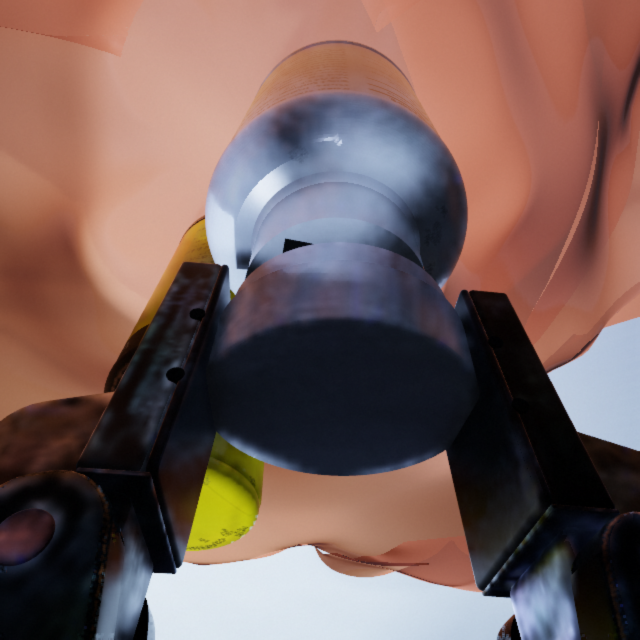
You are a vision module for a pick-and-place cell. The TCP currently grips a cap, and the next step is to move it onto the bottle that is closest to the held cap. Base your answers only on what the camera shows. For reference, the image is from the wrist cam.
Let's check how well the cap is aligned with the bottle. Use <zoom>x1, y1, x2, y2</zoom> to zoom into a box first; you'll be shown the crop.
<zoom>170, 90, 560, 480</zoom>
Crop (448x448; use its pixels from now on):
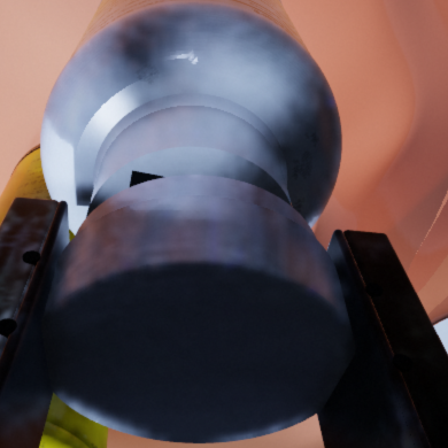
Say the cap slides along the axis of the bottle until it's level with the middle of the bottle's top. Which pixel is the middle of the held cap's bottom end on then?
(193, 254)
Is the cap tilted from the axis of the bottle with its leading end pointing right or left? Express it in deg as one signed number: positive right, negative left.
1
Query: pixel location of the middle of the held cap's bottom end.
(194, 276)
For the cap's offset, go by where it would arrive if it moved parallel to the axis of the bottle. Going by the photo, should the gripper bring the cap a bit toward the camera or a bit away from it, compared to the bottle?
A bit toward the camera, 2 mm.
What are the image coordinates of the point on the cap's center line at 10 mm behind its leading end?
(193, 331)
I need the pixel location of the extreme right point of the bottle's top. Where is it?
(296, 242)
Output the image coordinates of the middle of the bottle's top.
(189, 243)
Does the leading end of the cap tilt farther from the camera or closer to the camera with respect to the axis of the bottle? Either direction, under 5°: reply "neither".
closer
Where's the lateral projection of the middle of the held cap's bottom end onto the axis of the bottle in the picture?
(189, 265)
